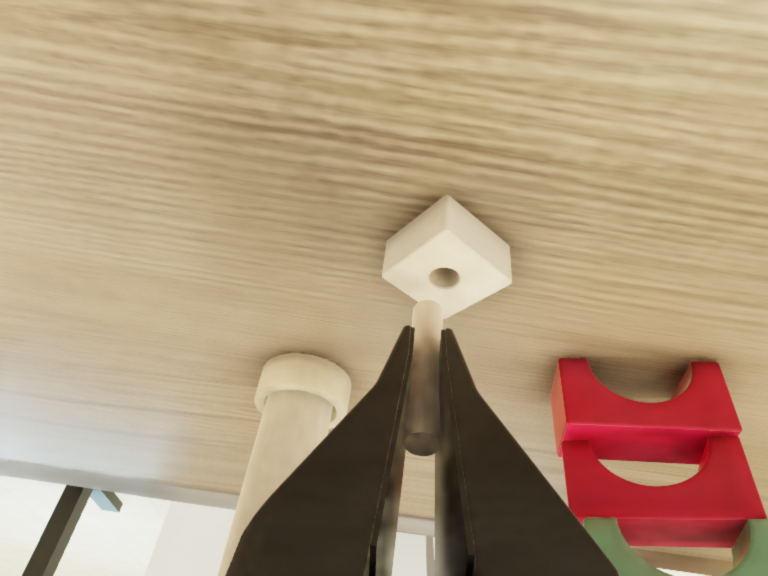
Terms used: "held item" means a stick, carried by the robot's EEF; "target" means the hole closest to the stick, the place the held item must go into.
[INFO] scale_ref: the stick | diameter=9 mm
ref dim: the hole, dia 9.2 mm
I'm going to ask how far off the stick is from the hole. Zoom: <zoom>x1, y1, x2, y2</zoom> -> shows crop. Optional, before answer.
<zoom>340, 230, 520, 410</zoom>
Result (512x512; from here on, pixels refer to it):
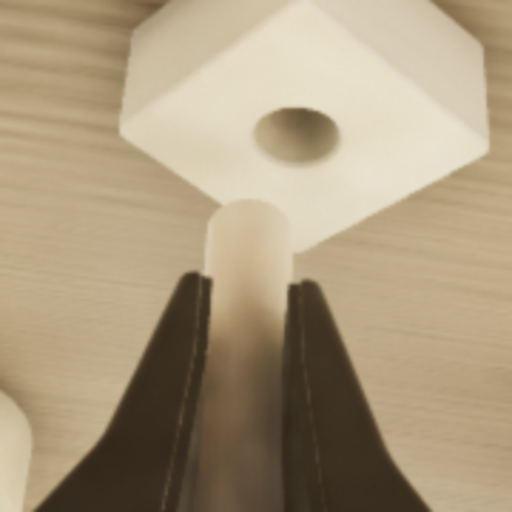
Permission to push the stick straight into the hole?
Not yet. Tilt the stick's rear end 11° further from the camera, pivoting on its leading end. Shift the stick 4.5 mm to the right and 3.5 mm nearer to the camera. Then guide it straight in.
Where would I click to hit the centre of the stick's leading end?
(249, 230)
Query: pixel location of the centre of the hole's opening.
(296, 140)
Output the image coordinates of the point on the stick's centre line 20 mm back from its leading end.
(244, 363)
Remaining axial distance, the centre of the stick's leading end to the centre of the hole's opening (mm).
10.0 mm
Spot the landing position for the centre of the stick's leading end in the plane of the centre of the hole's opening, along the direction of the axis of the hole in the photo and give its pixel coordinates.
(254, 159)
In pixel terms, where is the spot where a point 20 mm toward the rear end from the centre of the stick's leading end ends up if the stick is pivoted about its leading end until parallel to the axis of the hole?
(239, 387)
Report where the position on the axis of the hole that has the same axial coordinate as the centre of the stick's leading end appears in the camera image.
(293, 211)
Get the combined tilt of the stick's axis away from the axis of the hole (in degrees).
11°
